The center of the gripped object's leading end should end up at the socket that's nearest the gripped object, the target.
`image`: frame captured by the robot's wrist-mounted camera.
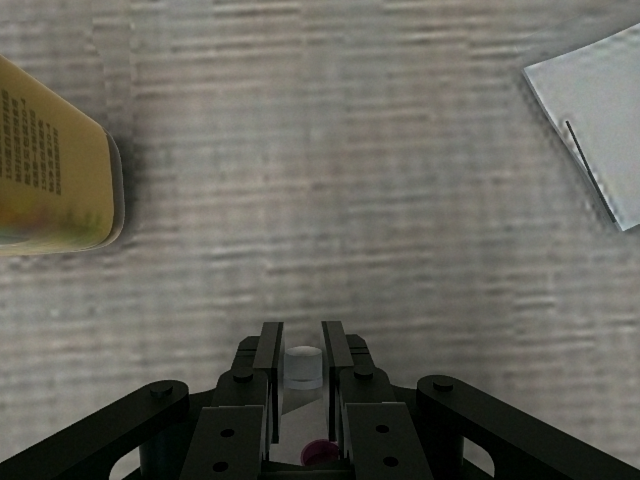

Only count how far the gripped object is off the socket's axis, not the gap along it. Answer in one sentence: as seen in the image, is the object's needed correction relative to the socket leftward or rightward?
Its needed correction is rightward.

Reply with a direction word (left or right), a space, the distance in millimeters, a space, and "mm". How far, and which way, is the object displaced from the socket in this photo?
left 7 mm

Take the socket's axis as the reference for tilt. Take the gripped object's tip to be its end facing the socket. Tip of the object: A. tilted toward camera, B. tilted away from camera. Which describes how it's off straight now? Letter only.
A

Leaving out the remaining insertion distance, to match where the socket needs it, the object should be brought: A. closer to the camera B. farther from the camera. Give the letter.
B

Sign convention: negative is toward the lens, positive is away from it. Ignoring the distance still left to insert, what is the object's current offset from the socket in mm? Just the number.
-2

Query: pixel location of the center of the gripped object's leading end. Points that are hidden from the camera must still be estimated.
[303, 382]

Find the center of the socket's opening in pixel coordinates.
[323, 457]

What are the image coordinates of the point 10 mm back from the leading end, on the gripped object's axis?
[303, 352]

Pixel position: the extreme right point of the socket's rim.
[343, 457]

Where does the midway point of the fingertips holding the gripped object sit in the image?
[302, 357]

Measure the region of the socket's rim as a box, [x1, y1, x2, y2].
[303, 441, 343, 475]

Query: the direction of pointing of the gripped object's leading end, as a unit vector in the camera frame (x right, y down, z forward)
[0.00, 1.00, 0.04]

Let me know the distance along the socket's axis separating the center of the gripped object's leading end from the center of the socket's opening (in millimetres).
39 mm

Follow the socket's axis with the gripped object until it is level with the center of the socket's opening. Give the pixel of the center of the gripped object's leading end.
[305, 463]

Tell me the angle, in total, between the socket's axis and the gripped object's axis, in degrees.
23°
